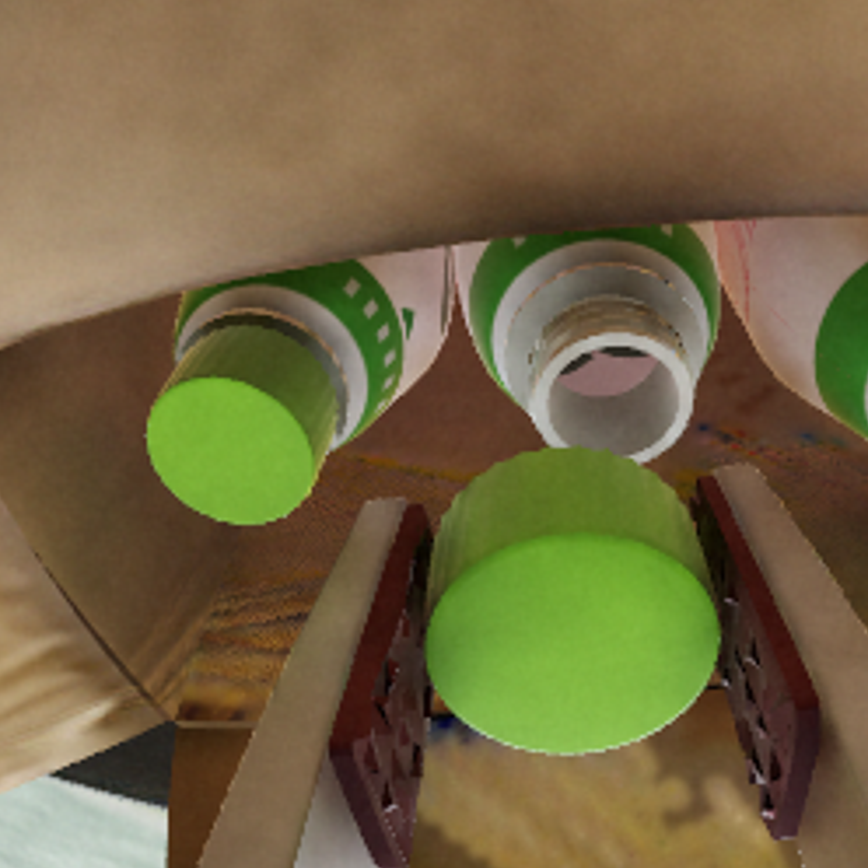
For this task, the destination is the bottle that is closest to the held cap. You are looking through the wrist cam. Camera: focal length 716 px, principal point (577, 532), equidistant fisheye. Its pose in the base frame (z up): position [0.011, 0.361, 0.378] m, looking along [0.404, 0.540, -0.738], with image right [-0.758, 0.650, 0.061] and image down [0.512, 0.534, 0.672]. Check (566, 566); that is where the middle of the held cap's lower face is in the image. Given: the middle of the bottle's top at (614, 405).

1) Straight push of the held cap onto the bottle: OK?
No. Tilt the held cap's rear end 10° away from the viewer, pivoting on its leading end. Move the held cap 9.1 mm to the right. Then guide it straight on.
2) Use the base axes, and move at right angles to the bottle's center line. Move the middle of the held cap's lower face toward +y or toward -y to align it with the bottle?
+y
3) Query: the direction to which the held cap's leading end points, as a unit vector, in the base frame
[0.12, 0.13, -0.98]
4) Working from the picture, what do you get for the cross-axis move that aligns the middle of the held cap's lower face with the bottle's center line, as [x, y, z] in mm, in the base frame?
[-7.4, 5.2, 0.0]
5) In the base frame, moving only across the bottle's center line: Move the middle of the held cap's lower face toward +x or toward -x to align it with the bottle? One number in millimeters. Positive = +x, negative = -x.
-7.4
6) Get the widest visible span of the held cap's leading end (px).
266 px
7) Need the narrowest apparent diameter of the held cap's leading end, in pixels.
219 px
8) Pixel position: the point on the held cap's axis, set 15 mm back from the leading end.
(573, 651)
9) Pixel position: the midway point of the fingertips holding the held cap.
(566, 548)
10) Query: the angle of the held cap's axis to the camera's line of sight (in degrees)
35°
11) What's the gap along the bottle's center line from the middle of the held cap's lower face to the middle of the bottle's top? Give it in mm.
33.6 mm
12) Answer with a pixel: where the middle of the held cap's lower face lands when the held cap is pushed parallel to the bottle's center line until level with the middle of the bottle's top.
(555, 411)
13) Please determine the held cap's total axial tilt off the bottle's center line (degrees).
10°
